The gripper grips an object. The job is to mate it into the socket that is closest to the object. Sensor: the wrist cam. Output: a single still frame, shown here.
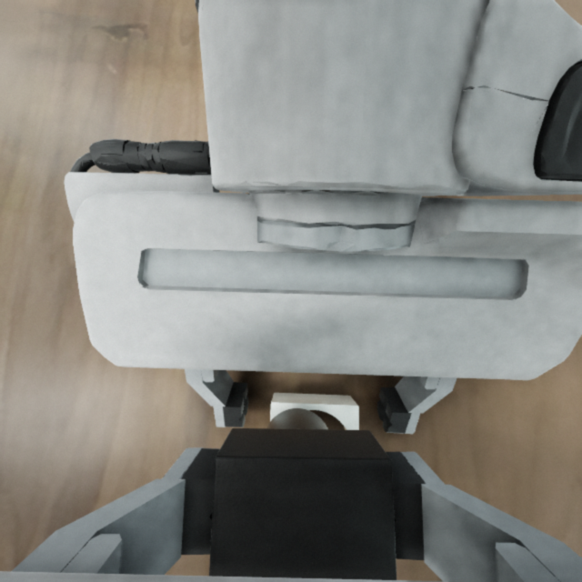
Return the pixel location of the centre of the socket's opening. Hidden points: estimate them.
[314, 452]

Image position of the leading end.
[297, 444]

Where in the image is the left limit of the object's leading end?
[262, 448]

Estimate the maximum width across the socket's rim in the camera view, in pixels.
86

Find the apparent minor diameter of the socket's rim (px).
78

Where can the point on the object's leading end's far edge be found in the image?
[300, 482]

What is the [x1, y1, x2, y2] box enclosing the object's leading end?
[262, 407, 331, 482]

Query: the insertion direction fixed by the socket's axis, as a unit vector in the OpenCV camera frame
[0.01, 0.15, 0.99]

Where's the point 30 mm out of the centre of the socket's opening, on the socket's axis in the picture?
[320, 491]

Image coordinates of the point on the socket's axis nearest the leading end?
[314, 453]

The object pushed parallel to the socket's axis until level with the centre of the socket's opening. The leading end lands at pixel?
[296, 443]

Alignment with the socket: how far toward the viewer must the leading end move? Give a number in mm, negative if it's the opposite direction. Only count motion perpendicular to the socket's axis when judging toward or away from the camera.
-5.2

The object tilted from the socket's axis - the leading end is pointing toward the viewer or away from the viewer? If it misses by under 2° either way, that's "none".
none

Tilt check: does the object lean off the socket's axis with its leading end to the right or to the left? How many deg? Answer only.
0°
